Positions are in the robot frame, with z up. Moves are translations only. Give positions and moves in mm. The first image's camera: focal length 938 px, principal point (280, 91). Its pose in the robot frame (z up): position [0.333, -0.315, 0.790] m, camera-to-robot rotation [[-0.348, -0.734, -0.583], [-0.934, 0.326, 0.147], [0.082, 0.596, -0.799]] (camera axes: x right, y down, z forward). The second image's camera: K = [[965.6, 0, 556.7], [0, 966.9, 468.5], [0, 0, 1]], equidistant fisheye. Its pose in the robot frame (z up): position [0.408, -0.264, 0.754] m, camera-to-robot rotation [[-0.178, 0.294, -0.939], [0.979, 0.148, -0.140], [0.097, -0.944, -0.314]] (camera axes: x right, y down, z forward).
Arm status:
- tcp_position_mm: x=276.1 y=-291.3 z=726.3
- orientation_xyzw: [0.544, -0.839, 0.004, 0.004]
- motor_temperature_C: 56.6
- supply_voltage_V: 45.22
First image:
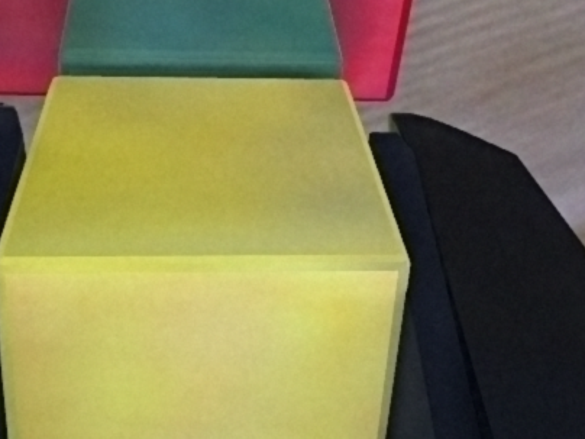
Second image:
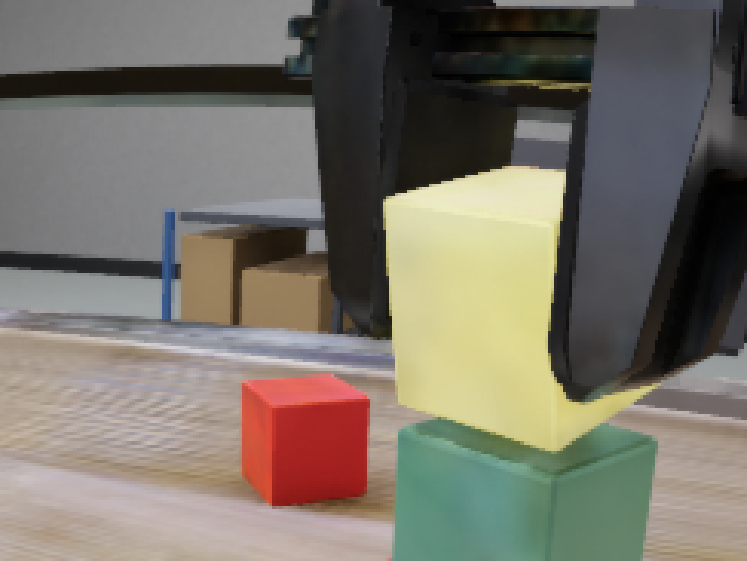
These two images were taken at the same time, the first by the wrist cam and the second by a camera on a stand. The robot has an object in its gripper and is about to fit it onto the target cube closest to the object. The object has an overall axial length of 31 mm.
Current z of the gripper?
726.3 mm
